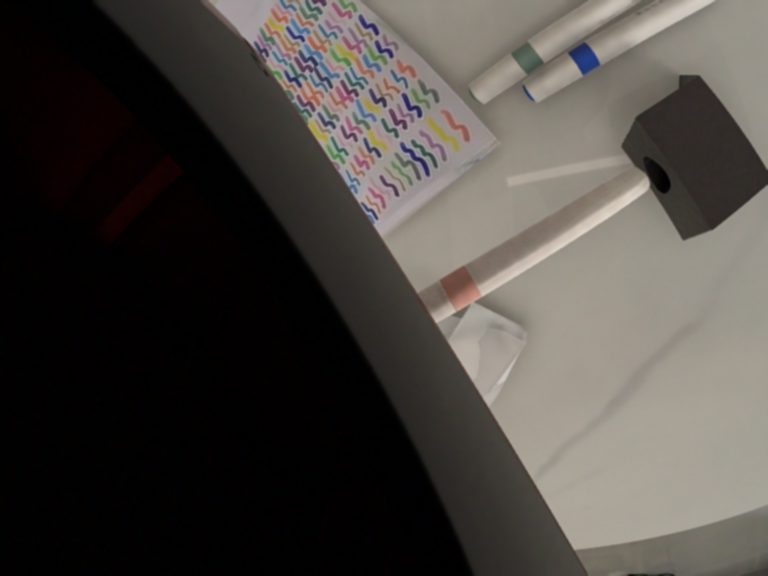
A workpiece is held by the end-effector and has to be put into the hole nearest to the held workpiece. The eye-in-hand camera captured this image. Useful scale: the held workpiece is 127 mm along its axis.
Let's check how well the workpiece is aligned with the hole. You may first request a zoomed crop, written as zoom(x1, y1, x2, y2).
zoom(530, 100, 700, 270)
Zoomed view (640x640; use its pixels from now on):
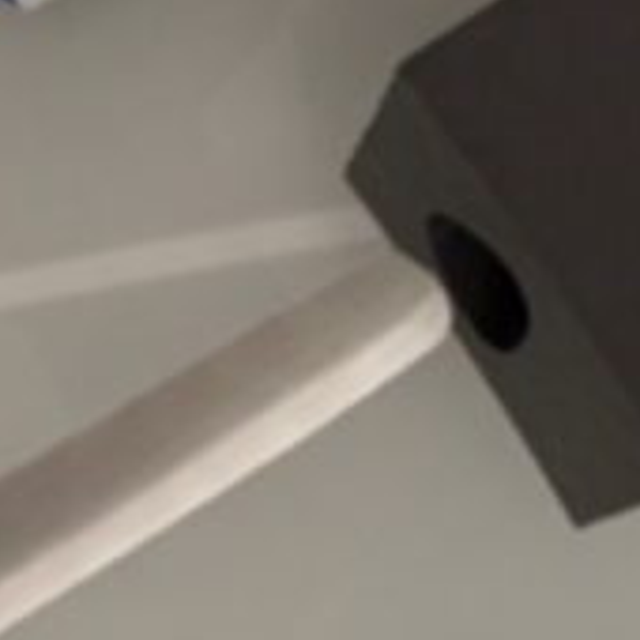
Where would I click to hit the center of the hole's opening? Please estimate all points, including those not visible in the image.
(479, 284)
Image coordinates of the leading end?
(417, 295)
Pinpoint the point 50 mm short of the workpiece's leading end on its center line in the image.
(73, 512)
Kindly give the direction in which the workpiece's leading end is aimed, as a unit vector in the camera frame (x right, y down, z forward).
[0.85, -0.50, -0.16]
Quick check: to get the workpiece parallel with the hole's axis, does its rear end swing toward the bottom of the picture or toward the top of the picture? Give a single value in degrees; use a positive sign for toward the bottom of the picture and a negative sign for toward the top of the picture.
1.3
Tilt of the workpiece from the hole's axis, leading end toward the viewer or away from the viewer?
Away
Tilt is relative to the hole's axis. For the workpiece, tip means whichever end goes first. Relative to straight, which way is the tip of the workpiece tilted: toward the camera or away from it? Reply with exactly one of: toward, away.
away
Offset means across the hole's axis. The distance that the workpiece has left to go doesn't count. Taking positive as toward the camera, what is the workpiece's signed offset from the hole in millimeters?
+7.2 mm
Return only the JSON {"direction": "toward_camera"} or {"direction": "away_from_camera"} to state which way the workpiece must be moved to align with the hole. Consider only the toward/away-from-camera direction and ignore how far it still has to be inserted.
{"direction": "away_from_camera"}
